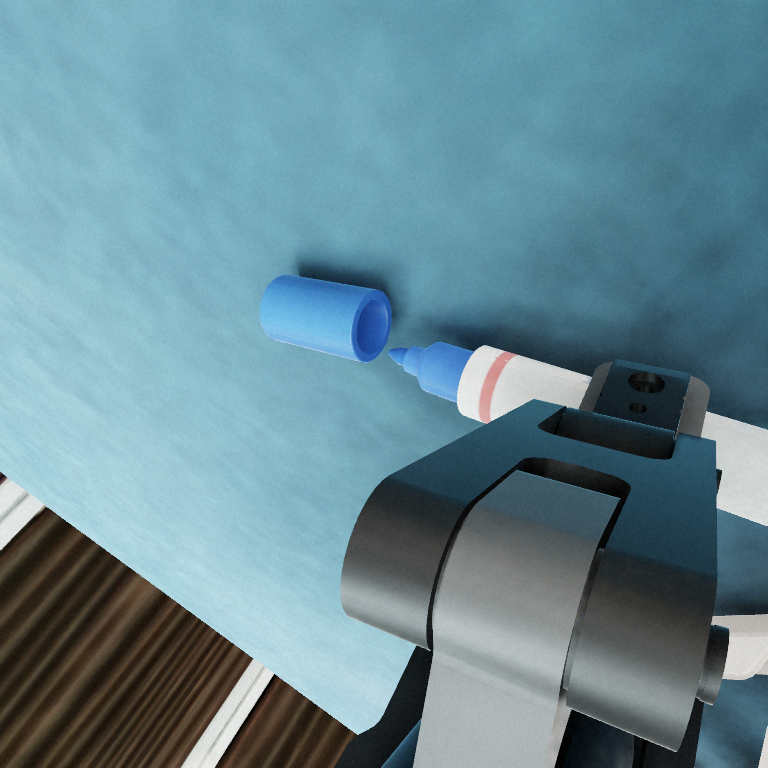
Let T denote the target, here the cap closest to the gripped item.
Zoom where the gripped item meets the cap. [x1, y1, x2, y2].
[310, 250, 480, 420]
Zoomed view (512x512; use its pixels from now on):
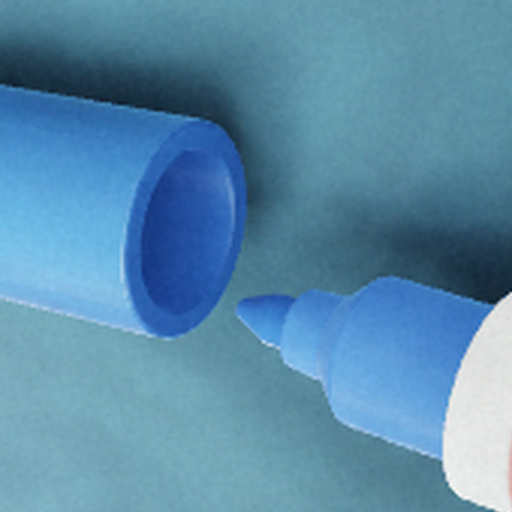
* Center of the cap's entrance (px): (189, 231)
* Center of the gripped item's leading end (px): (239, 307)
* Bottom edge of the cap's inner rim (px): (171, 311)
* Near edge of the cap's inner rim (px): (145, 220)
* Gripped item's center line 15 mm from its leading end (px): (385, 355)
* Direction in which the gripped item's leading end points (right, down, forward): [-0.81, -0.30, 0.50]
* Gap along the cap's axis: 2.5 mm
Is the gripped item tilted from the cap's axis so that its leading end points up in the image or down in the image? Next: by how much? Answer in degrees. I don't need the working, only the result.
Up, 5 degrees
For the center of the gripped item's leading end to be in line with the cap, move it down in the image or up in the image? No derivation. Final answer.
Up
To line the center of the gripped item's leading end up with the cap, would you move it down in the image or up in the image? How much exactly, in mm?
Up, 5.5 mm
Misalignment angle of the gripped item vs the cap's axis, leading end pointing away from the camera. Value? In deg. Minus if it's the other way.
1
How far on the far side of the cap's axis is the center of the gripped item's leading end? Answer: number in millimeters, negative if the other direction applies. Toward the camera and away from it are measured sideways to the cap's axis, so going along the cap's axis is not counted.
6.8
